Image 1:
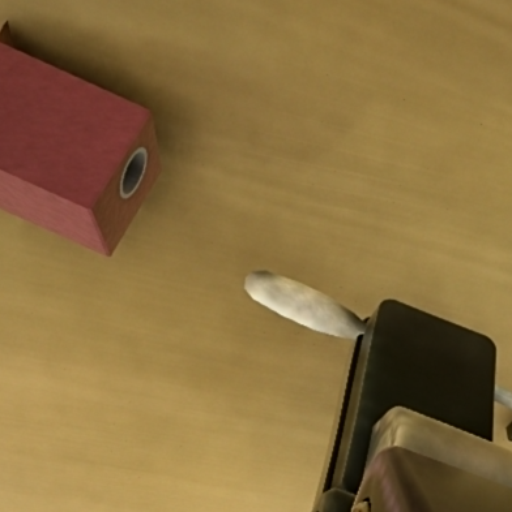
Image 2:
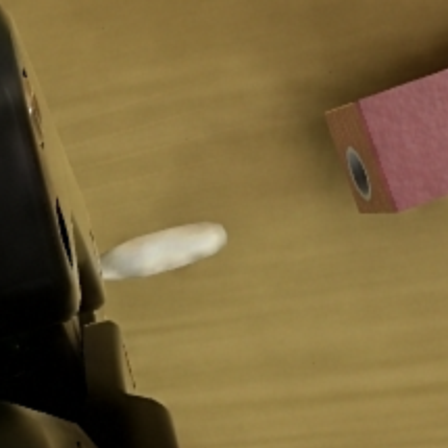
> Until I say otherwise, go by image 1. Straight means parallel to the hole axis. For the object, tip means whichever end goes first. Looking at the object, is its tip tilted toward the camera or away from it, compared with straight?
toward
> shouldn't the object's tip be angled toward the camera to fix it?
no
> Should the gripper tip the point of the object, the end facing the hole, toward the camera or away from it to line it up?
Away from it
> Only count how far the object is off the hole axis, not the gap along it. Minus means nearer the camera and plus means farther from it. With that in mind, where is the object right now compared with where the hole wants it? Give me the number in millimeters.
-5.0 mm
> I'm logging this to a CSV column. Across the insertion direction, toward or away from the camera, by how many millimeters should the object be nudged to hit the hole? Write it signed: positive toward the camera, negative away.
-5.0
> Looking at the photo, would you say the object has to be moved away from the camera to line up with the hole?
Yes
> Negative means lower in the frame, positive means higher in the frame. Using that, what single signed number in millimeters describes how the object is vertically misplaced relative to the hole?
-8.4 mm
